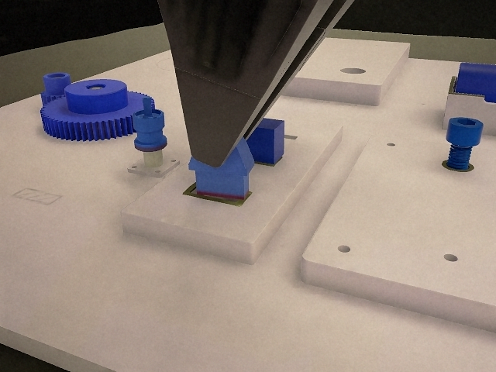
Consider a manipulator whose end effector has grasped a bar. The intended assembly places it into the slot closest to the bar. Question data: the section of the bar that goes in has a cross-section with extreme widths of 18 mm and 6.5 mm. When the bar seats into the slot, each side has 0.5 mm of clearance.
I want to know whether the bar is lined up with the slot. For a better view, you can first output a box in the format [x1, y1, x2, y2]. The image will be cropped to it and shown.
[180, 140, 300, 260]
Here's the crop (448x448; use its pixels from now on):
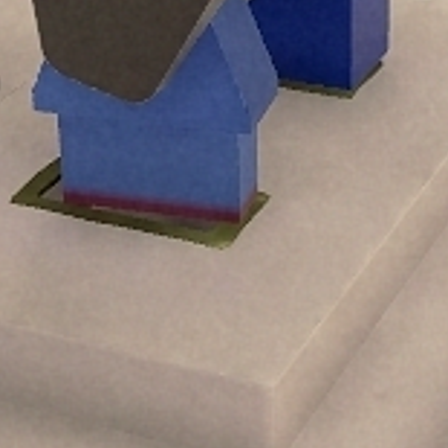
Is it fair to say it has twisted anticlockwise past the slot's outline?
Yes
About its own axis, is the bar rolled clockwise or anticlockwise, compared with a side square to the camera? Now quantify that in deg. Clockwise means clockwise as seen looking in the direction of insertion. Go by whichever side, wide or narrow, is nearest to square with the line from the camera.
20° clockwise
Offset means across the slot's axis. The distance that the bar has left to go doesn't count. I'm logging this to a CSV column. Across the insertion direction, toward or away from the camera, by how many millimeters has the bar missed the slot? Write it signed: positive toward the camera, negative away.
1
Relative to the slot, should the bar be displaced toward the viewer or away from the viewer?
Away from the viewer
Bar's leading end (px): (161, 198)
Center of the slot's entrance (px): (137, 197)
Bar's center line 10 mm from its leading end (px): (156, 104)
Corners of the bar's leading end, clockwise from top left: (86, 174), (258, 194), (239, 223), (63, 202)
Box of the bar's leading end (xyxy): [63, 174, 258, 223]
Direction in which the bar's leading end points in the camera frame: [0.02, 0.90, 0.44]
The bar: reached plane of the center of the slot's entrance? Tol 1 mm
Yes
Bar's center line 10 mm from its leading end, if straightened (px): (157, 104)
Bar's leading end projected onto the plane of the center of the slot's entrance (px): (161, 202)
